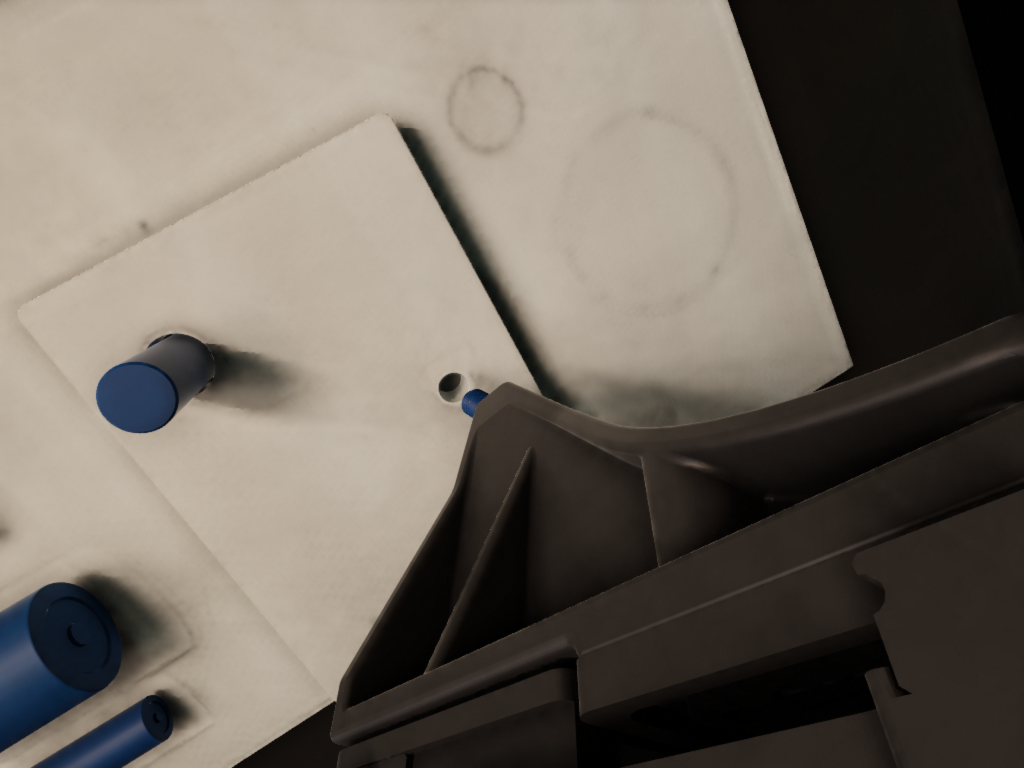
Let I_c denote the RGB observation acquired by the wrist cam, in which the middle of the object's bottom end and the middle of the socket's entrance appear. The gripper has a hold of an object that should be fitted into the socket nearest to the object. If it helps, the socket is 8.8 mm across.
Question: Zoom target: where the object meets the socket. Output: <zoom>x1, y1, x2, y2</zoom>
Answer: <zoom>410, 330, 510, 430</zoom>
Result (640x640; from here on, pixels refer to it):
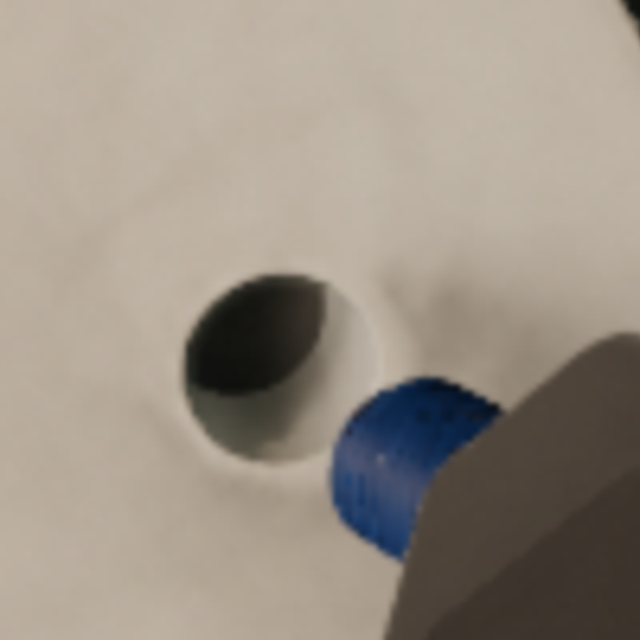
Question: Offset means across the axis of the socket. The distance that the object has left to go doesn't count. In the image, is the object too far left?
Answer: No
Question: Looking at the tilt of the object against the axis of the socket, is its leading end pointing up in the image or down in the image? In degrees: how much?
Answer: Unclear from this view: probably between 20° up and 11° down. I'd look again from closer, or from another side.
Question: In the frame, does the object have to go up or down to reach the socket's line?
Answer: It has to go up in the frame.
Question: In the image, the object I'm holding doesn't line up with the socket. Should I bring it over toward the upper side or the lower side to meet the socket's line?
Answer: upper
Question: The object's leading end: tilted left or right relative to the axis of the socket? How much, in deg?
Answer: Can't tell exactly from this view: somewhere between 37° left and 7° left. A closer look or another angle would help.
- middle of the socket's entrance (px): [281, 370]
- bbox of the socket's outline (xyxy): [186, 276, 375, 463]
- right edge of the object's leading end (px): [496, 452]
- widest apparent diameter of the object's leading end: 183 px
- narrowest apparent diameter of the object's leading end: 160 px
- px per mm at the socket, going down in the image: 21.0
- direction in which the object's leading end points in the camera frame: [-0.45, -0.20, 0.87]
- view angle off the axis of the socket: 16°
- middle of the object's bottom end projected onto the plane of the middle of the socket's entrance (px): [356, 391]
